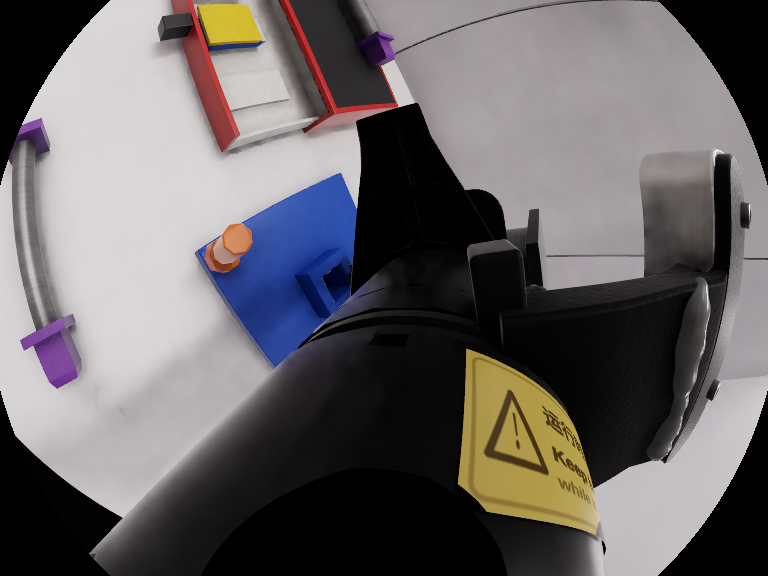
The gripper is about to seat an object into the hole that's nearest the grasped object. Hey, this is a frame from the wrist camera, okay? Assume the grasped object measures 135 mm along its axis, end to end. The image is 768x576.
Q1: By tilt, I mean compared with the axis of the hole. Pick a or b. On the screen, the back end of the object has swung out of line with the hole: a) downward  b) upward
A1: b
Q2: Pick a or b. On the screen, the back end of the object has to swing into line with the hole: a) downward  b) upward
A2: a
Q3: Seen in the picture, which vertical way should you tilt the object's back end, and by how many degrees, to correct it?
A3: Down, 2°
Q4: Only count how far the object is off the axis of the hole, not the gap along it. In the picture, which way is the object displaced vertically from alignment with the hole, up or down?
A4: Up
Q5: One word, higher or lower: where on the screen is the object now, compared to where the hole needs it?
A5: higher
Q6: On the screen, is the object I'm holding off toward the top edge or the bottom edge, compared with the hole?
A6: top
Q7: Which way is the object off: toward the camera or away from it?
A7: Away from the camera, 10.9 mm.
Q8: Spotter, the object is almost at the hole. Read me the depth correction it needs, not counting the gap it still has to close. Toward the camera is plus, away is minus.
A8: +10.9 mm
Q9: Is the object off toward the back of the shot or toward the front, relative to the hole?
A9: Toward the back
